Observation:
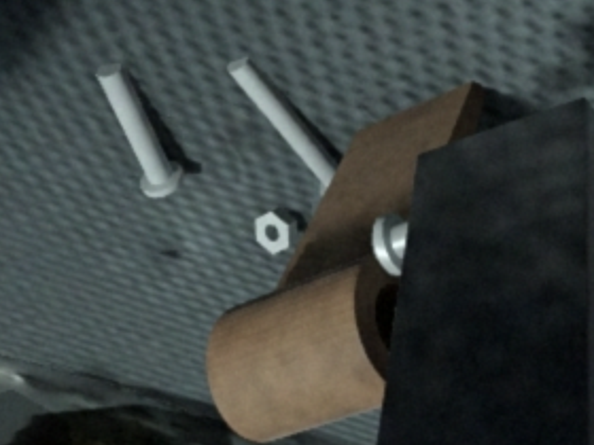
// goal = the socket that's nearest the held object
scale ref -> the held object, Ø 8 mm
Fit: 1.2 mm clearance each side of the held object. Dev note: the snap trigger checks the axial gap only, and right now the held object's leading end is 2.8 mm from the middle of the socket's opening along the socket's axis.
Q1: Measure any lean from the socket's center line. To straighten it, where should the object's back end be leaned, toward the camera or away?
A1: It should be leaned toward the camera.
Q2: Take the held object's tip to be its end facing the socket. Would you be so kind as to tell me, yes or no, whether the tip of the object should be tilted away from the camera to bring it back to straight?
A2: Yes
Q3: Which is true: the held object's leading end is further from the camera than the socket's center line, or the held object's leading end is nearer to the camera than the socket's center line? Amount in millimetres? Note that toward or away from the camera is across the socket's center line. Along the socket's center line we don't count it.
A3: 2.5 mm nearer
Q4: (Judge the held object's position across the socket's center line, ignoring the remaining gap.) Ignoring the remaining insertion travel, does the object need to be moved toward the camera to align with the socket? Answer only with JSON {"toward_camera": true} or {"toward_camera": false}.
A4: {"toward_camera": false}
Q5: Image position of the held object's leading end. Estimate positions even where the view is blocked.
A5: (382, 247)
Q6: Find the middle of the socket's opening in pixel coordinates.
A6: (399, 321)
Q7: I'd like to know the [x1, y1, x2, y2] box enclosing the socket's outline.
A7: [374, 283, 423, 361]
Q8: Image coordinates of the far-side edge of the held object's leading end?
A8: (395, 243)
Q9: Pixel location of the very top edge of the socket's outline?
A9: (386, 283)
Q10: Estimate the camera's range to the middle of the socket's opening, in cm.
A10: 17.5 cm
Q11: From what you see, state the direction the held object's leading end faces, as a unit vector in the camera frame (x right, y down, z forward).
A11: [-0.86, 0.36, 0.37]
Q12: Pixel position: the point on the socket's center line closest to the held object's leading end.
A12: (415, 316)
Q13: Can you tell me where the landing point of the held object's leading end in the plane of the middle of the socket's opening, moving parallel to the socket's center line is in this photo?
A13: (365, 253)
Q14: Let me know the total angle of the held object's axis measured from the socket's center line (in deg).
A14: 7
